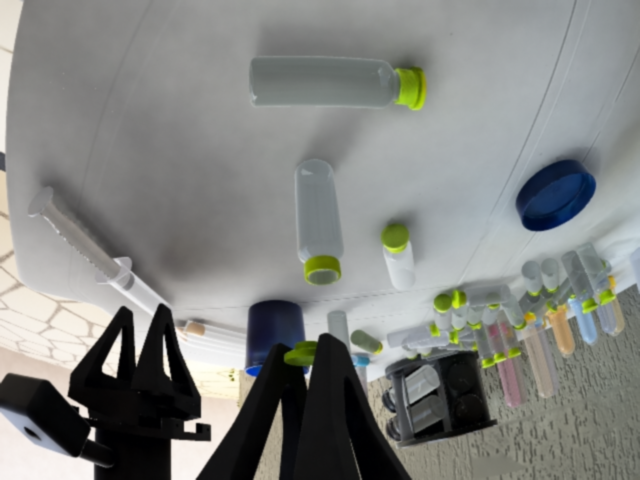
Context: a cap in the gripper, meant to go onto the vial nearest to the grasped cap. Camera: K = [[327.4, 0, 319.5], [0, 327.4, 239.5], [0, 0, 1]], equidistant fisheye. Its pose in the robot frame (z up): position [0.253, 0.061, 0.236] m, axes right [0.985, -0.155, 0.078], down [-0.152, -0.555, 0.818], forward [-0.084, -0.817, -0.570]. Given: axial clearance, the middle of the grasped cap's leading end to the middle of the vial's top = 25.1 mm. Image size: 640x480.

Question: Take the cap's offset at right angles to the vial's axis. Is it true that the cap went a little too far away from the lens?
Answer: Yes
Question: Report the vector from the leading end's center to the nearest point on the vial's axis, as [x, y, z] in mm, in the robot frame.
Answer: [8.0, 2.4, 0.0]
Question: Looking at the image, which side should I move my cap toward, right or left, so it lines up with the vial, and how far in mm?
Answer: Right, 7.6 mm
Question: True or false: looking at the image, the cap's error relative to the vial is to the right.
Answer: False
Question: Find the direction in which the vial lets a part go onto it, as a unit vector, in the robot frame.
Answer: [0.00, 0.00, -1.00]
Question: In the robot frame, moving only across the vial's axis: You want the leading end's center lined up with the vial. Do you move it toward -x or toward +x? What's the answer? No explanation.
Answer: +x
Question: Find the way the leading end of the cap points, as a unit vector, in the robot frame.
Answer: [0.01, 0.03, -1.00]
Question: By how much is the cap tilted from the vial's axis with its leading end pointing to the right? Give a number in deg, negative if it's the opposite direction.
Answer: 1
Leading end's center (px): x=307, y=344
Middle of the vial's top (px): x=323, y=277
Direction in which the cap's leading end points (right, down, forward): [-0.07, -0.84, 0.54]
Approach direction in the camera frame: [-0.08, -0.82, 0.57]
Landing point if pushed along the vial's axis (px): x=304, y=283
